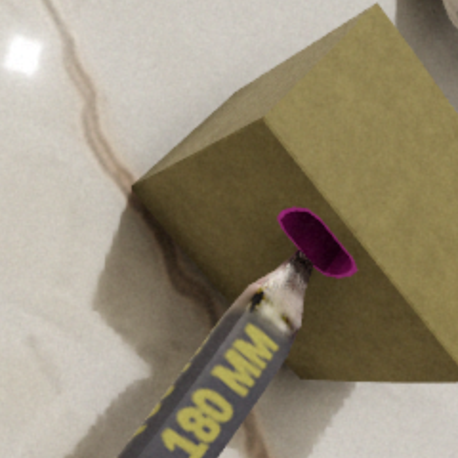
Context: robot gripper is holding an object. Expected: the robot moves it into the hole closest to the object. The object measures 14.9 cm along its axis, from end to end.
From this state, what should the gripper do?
Tilt the object's rear end 4 degrees left, pivoting on its leading end. Move the object 4.0 mm towards the camera. Then slide it straight in.
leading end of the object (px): [305, 257]
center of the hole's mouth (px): [316, 243]
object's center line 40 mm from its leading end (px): [185, 430]
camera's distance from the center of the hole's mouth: 11.6 cm
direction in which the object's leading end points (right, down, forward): [0.53, -0.57, 0.63]
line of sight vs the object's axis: 61 degrees
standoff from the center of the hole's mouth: 1.5 mm
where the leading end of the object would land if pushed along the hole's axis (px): [309, 252]
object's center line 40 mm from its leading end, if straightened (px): [173, 419]
